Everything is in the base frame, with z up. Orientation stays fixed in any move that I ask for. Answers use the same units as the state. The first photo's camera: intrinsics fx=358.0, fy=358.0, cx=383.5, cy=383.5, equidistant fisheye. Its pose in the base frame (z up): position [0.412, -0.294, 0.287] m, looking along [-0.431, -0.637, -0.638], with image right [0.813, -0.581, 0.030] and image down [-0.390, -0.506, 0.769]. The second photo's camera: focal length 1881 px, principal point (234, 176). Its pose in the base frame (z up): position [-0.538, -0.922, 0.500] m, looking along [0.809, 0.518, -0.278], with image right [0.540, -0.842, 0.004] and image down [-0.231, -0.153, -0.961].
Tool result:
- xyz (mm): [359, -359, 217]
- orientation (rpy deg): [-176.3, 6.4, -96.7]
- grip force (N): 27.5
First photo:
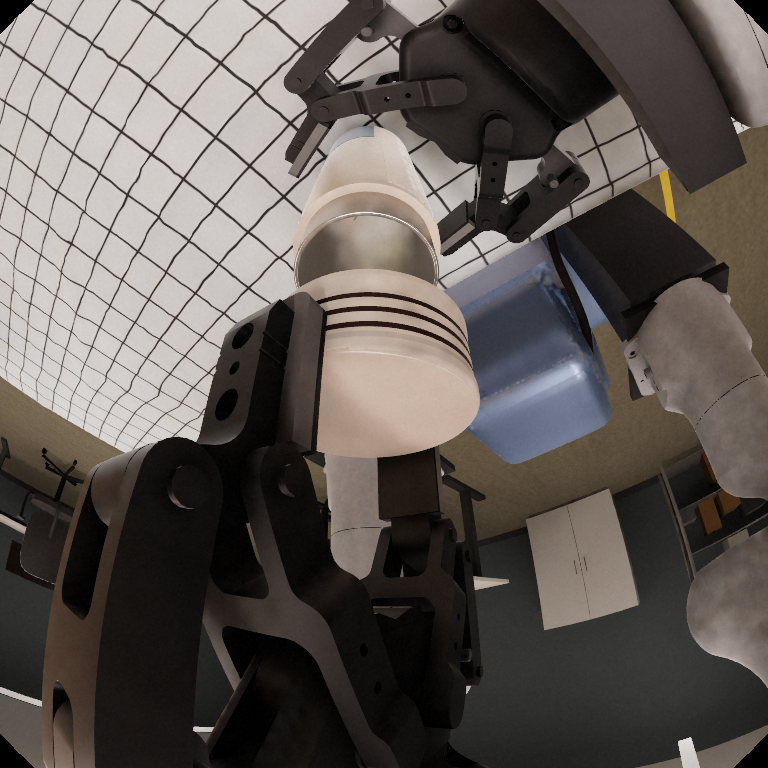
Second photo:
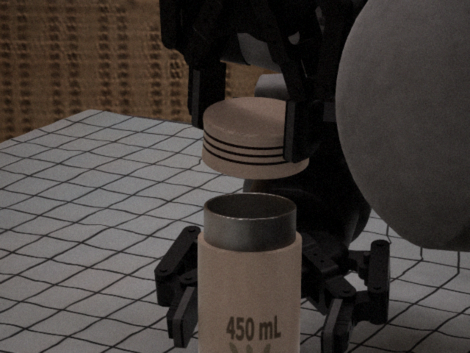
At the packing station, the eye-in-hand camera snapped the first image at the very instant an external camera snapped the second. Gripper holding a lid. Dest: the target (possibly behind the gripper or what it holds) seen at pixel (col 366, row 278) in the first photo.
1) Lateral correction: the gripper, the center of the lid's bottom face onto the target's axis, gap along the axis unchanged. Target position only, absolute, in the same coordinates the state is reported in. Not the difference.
[362, -354, 217]
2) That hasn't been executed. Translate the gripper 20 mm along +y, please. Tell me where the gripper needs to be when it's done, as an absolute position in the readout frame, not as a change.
[359, -339, 217]
